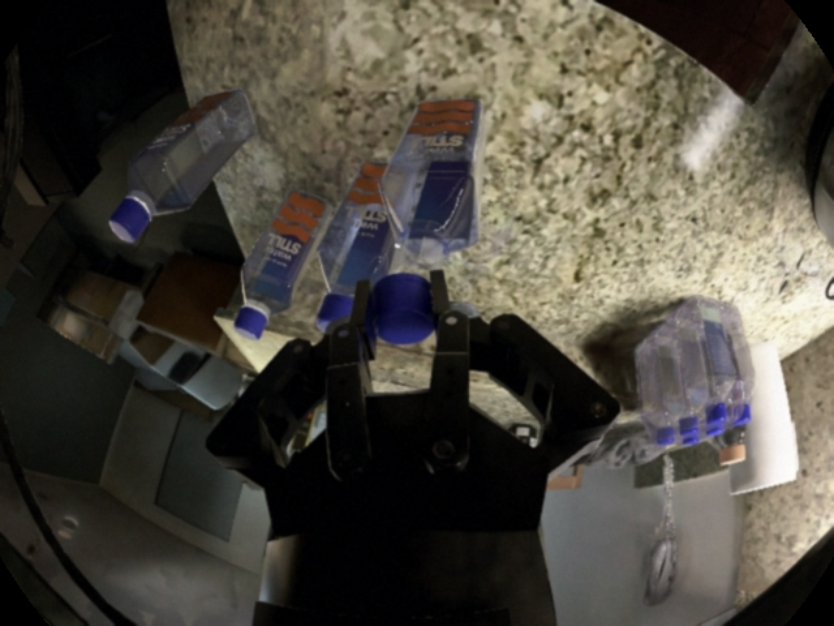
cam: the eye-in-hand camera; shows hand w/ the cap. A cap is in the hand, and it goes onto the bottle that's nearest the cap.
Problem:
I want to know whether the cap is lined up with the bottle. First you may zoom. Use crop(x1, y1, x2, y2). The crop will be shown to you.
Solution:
crop(350, 210, 490, 350)
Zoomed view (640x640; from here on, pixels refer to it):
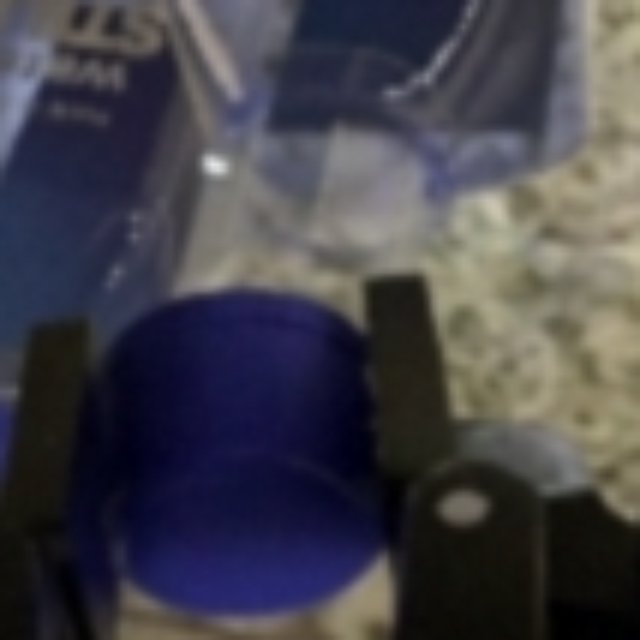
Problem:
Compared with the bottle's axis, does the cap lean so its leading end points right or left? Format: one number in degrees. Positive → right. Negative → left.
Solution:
-13
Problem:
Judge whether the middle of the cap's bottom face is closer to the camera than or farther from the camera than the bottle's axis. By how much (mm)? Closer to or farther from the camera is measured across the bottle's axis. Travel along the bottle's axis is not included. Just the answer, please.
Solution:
1.2 mm closer
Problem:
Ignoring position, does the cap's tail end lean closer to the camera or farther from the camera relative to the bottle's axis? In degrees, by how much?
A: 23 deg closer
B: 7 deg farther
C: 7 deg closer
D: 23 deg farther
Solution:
C
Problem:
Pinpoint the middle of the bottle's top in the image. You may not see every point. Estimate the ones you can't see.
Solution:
[295, 309]
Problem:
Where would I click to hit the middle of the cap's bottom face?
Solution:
[238, 384]
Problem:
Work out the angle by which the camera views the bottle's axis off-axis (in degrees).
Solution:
54
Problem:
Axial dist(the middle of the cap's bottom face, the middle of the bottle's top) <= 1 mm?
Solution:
No
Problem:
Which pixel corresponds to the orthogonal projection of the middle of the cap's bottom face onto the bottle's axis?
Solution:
[274, 399]
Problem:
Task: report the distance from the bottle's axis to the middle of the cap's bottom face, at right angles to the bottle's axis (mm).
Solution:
4.4
